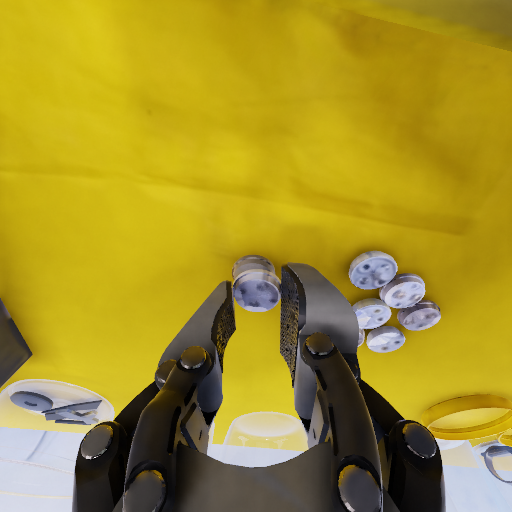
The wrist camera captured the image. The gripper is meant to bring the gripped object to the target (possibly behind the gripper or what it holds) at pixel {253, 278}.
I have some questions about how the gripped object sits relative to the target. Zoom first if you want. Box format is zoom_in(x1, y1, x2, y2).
zoom_in(210, 210, 310, 310)
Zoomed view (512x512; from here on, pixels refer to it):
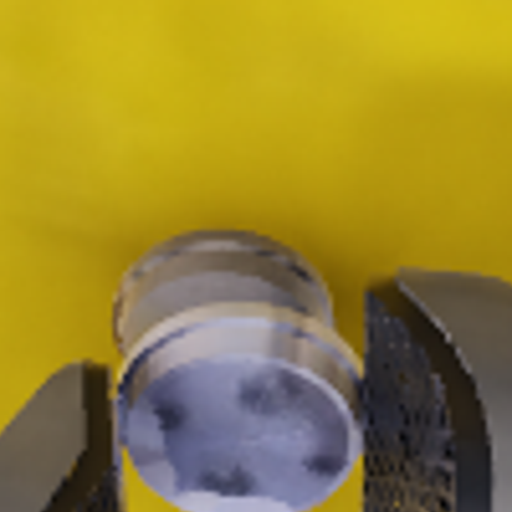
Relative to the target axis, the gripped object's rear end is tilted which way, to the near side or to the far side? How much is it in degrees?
2° to the near side
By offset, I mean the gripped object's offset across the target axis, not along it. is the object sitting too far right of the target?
yes
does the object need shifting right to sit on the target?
no
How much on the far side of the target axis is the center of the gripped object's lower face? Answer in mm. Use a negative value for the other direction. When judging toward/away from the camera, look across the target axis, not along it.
-7
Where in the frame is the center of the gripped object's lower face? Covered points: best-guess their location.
(243, 397)
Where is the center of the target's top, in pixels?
(221, 350)
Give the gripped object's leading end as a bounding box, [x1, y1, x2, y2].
[117, 298, 369, 486]
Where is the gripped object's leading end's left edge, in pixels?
(117, 392)
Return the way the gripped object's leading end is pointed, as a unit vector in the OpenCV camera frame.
[0.04, -0.58, 0.82]
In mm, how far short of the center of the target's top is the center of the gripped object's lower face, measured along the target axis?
14 mm
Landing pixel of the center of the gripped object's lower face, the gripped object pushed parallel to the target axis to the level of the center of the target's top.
(245, 307)
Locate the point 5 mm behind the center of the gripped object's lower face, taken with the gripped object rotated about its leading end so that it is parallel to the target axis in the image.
(242, 433)
